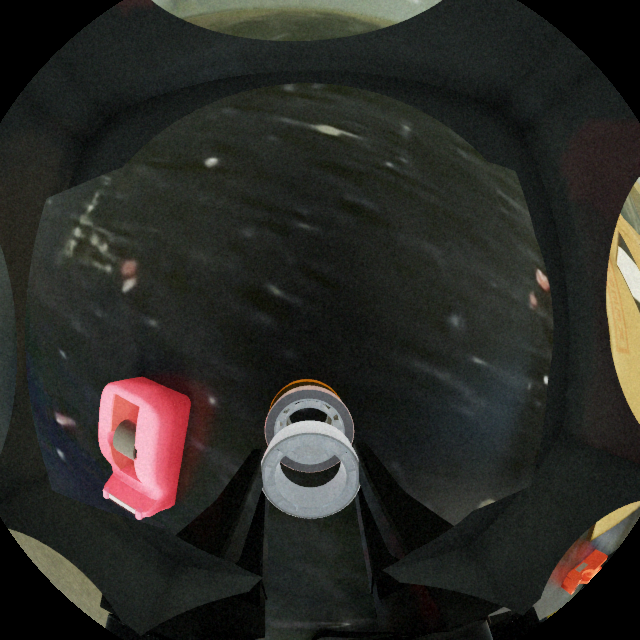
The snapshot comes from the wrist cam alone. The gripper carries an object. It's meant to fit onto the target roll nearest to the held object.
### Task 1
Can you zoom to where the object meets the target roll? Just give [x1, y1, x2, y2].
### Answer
[250, 340, 430, 520]
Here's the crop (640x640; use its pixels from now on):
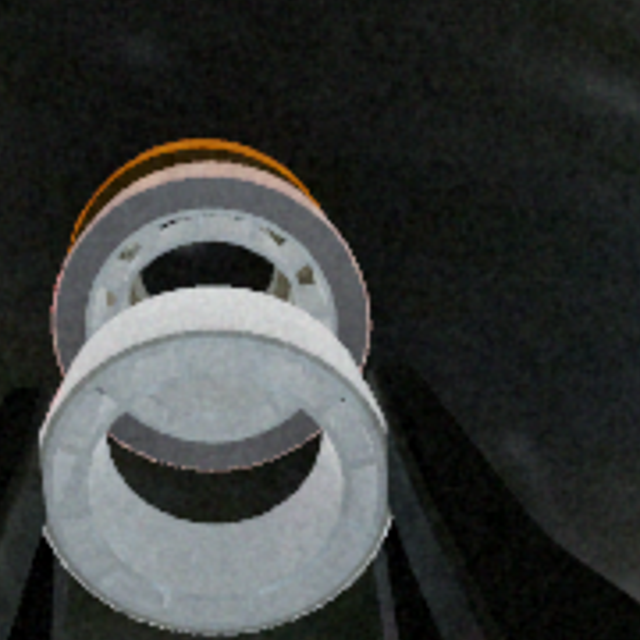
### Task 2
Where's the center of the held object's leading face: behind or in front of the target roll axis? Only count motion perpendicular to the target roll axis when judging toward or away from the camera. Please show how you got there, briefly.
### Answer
Leading end at [214, 432], target roll at [211, 329]
Gap along the axis ≈ 20.4 mm
Pushed straight on, it lands at [214, 378]
Its miss has a component of 48.6 px away from the viewer
Scale that way ≈ 6.73 px/mm
Offset = 48.6 / 6.73 = 7.2 mm
So: Behind
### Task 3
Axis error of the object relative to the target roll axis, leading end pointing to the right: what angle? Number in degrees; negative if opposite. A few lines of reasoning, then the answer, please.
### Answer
Leading end at [214, 432]
10 mm back along its center line: [214, 466]
If it were straight, that would be at [214, 466]
The difference has a component of 0.4 px to the right
At about 9.43 px/mm, that's 0.4 / 9.43 = 0.0 mm
Its tail end leans asin(0.0 / 10) = 0° that way
So: 0
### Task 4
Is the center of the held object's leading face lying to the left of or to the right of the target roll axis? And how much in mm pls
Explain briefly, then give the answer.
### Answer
Leading end at [214, 432], target roll at [211, 329]
Gap along the axis ≈ 20.4 mm
Pushed straight on, it lands at [214, 378]
Its miss has a component of 3.1 px to the right
Scale that way ≈ 7.31 px/mm
Offset = 3.1 / 7.31 = 0.4 mm
So: 0.4 mm right
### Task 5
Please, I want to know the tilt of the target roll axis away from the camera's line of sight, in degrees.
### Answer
16
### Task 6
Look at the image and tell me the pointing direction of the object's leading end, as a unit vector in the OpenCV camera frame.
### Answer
[-0.04, 0.16, 0.99]
